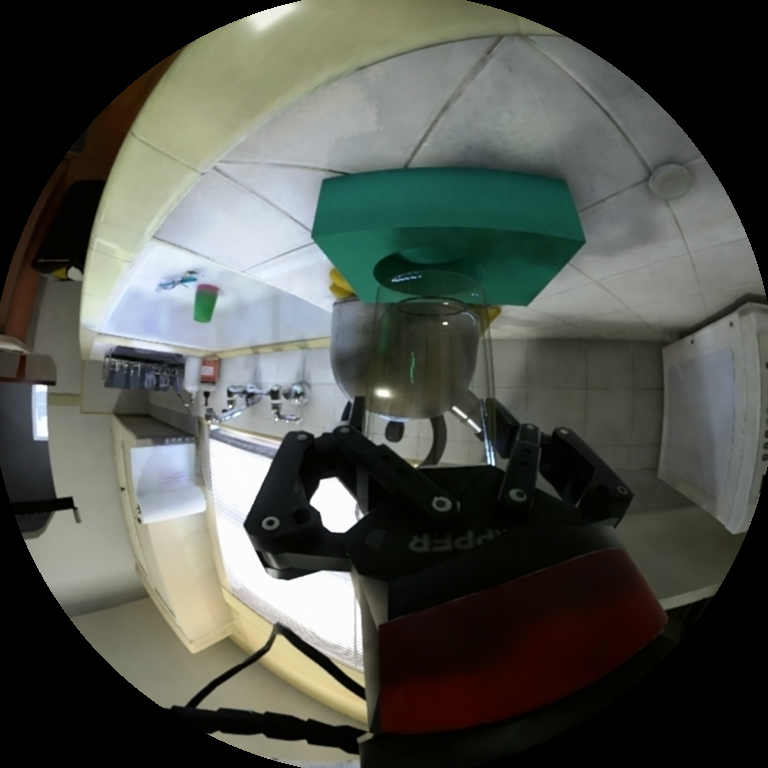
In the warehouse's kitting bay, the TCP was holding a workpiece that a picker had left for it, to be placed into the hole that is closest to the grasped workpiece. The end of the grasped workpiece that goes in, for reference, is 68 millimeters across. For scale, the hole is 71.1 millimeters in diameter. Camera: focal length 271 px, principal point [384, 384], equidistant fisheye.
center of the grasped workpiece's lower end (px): [430, 287]
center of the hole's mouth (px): [429, 276]
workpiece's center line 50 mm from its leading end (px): [430, 371]
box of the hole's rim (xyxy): [373, 247, 485, 296]
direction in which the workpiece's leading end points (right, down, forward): [0.02, -1.00, -0.03]
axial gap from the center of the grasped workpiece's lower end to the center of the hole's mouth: 11.1 mm
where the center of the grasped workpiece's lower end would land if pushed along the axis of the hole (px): [430, 271]
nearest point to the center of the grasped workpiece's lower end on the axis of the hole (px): [429, 292]

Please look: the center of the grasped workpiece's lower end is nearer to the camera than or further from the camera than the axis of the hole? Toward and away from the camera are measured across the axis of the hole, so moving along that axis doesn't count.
nearer

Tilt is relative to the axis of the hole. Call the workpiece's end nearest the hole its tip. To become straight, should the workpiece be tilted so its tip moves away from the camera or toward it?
It should be tilted so its tip moves away from the camera.

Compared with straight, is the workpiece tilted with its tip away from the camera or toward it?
It's tilted with its tip toward the camera.

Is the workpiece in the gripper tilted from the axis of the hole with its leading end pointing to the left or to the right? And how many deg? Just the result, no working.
left, 1 degree

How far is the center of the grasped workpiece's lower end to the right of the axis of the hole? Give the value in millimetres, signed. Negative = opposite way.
0.7

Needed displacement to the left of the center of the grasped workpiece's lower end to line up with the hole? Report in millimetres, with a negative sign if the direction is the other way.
0.7
